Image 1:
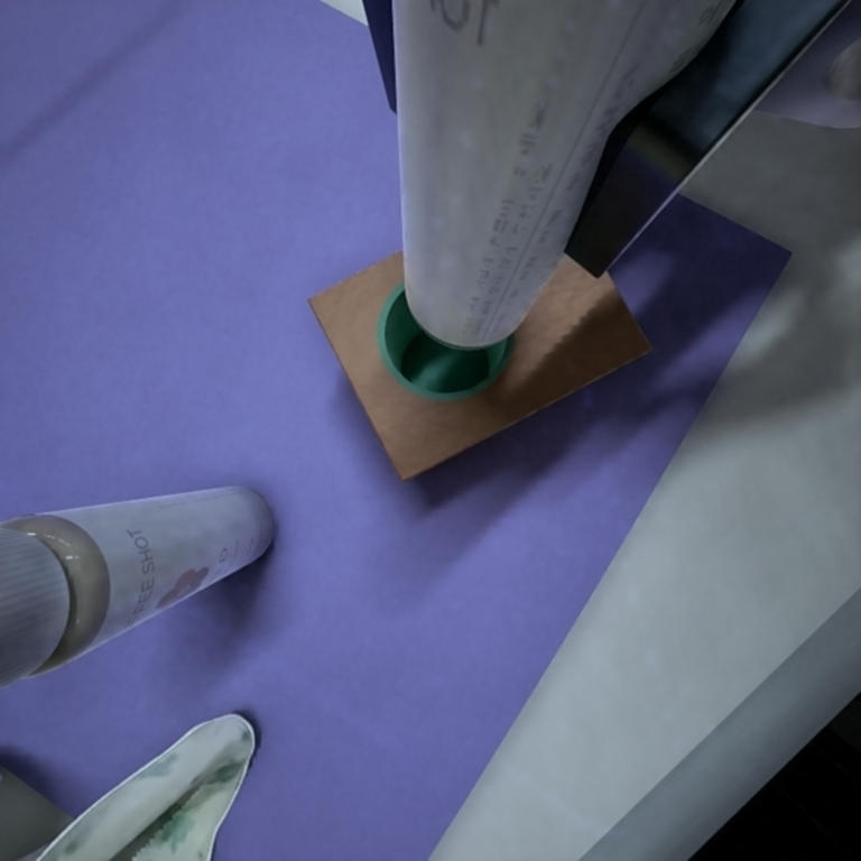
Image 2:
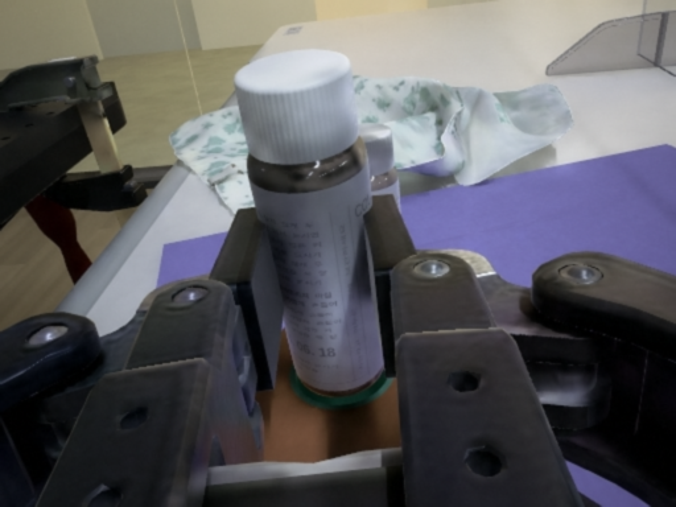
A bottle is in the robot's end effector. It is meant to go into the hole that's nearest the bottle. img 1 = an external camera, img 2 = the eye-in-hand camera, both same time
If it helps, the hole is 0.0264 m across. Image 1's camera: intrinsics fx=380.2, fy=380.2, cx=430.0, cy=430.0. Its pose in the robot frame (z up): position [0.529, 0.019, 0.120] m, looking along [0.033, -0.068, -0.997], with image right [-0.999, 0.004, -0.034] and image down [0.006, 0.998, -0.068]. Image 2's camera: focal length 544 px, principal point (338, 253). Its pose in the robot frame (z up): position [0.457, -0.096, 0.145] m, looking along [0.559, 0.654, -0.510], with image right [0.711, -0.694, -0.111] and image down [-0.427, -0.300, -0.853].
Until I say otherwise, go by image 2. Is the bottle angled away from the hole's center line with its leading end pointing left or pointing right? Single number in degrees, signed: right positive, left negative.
1
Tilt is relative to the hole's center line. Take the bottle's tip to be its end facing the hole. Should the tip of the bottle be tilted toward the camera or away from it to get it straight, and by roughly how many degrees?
Toward the camera, 6°
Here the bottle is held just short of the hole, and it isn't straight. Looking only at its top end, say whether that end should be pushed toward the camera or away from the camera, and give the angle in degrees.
Away from the camera, 6°
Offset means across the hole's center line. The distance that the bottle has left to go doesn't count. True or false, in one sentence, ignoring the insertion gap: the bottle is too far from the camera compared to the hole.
False, it is not too far from the camera.
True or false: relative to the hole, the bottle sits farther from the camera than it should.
False
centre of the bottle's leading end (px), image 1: (466, 295)
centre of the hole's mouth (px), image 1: (445, 332)
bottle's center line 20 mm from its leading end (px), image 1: (485, 227)
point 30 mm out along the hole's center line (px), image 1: (446, 261)
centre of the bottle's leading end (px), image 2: (340, 363)
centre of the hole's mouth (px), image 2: (342, 369)
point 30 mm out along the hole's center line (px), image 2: (329, 279)
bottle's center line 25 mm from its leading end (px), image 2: (329, 292)
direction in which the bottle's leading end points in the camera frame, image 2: [0.12, 0.79, 0.60]
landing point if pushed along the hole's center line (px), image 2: (344, 385)
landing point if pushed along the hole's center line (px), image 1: (464, 310)
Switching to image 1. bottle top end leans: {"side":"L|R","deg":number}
{"side":"R","deg":4}
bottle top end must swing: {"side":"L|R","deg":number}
{"side":"L","deg":4}
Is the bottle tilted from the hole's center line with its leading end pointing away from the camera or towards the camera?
towards
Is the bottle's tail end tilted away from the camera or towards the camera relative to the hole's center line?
away
